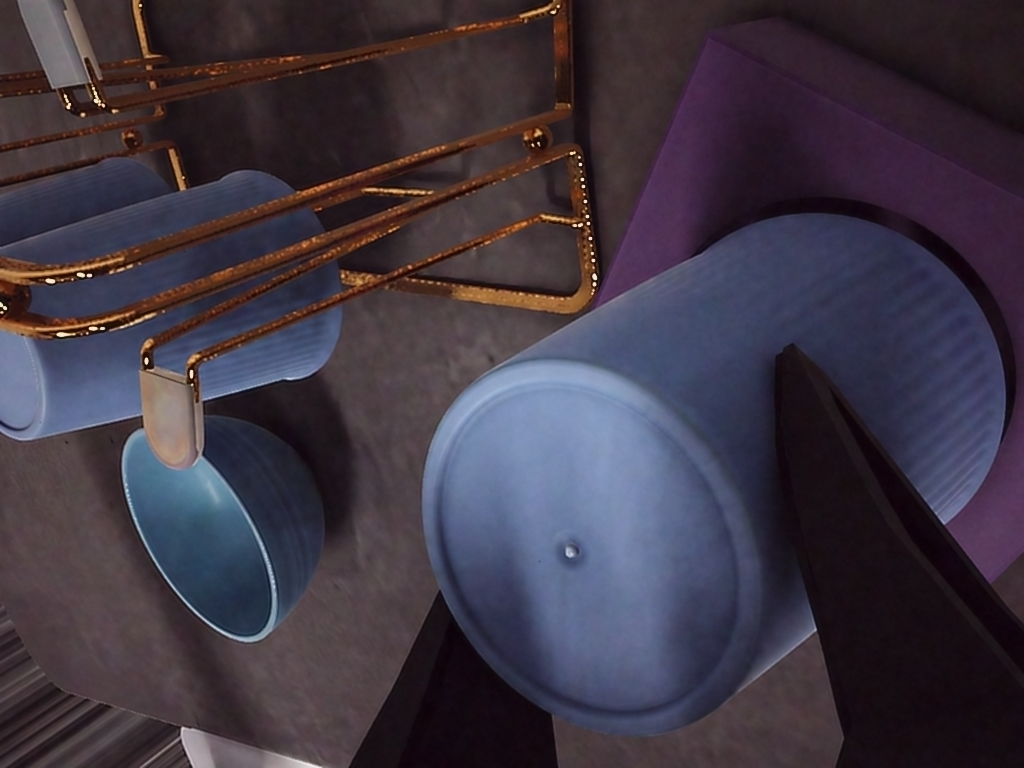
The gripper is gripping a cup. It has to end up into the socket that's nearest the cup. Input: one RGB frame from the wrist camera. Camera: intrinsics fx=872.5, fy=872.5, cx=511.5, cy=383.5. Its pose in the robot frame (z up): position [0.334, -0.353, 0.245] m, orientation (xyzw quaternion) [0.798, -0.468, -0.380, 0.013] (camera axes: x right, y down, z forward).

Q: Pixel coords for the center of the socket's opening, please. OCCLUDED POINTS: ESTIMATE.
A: [819, 369]
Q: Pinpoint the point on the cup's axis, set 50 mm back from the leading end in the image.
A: [726, 446]
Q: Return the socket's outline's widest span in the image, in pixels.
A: 363 px
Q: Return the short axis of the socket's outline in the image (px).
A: 313 px
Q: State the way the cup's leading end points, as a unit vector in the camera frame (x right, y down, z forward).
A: [0.58, -0.21, 0.79]
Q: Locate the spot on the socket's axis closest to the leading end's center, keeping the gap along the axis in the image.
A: [805, 384]
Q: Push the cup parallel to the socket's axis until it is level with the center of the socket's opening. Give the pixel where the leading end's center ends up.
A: [820, 375]
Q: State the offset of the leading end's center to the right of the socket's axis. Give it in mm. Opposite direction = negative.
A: 0.7
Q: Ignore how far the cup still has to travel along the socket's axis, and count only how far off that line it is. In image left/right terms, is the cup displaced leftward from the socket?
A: No
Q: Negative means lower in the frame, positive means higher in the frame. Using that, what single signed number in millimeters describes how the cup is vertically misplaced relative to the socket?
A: -1.6 mm
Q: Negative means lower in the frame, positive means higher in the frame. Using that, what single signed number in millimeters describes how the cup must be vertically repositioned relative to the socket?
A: +1.6 mm
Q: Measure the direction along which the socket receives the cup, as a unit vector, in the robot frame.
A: [0.00, 0.00, -1.00]
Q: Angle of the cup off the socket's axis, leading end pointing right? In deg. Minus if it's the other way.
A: 0
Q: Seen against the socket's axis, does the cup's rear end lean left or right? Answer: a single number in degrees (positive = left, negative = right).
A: 0
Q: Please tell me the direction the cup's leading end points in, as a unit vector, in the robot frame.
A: [-0.17, -0.06, -0.98]
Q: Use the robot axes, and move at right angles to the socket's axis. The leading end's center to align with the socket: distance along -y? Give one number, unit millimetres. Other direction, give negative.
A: -1.2
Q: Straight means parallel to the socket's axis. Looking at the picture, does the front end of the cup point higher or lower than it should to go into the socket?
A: lower
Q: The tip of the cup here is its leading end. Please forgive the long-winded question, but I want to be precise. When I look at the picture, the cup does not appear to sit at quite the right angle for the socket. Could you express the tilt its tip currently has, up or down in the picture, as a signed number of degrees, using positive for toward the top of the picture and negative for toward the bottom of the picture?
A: -11°
